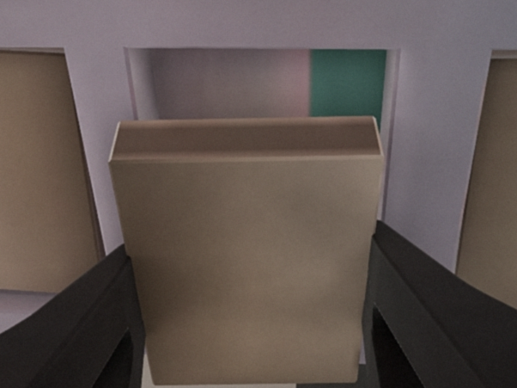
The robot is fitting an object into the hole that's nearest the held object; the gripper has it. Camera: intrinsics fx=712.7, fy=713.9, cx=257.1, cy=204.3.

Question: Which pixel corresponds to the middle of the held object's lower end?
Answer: [251, 245]

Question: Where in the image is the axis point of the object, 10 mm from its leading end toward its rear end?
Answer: [250, 289]

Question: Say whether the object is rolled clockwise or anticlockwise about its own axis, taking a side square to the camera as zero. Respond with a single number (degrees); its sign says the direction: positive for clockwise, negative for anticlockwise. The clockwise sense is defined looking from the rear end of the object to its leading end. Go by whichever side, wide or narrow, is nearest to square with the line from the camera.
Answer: -2

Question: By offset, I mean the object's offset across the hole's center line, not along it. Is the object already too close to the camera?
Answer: No

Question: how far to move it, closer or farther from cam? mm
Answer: closer, 5.5 mm

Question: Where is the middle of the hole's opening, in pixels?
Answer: [264, 203]

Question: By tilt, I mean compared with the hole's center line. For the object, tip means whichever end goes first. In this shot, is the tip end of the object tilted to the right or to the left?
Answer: It's tilted to the left.

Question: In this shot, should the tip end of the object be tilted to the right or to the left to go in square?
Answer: It should be tilted to the right.

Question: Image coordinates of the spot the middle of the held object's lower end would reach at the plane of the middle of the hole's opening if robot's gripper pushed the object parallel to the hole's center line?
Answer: [253, 227]

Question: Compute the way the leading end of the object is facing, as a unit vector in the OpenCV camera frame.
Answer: [0.00, -0.66, 0.75]
